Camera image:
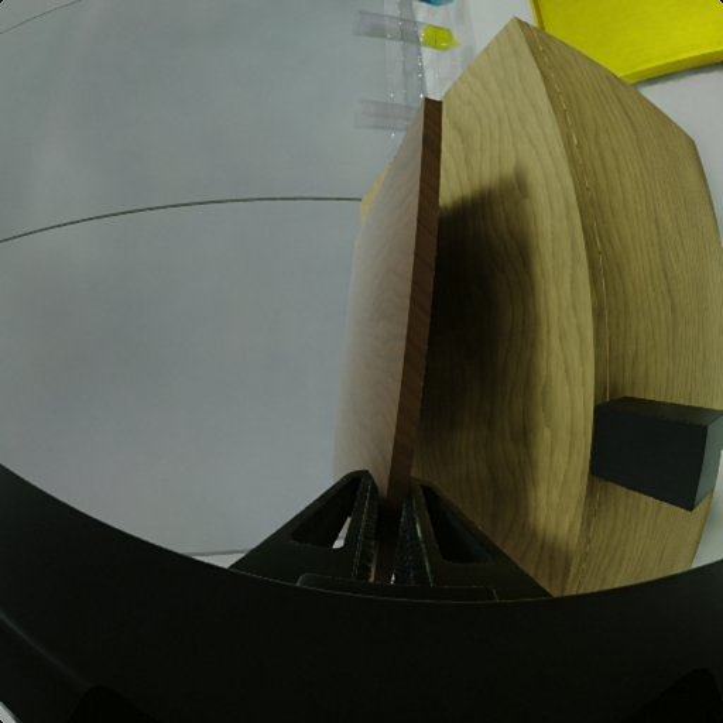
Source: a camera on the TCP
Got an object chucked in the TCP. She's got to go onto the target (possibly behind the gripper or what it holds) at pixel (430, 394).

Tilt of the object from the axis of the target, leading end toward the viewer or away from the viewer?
toward

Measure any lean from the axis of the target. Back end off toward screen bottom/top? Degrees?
Toward screen top, 11.0°

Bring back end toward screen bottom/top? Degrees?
Toward screen bottom, 11.0°

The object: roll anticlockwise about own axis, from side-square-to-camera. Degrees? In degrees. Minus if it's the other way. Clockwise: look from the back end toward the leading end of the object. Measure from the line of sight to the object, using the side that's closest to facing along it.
-4.1
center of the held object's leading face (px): (368, 367)
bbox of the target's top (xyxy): [359, 14, 519, 717]
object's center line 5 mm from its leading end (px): (356, 366)
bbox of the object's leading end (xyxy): [339, 100, 443, 643]
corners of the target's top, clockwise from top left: (514, 14), (519, 717), (381, 534), (359, 203)
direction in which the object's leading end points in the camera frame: [0.99, 0.10, 0.14]
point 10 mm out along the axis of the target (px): (409, 397)
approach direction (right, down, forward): [0.96, -0.09, 0.26]
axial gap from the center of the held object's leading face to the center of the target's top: 28 mm
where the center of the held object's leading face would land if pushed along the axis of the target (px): (427, 361)
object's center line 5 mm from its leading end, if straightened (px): (357, 368)
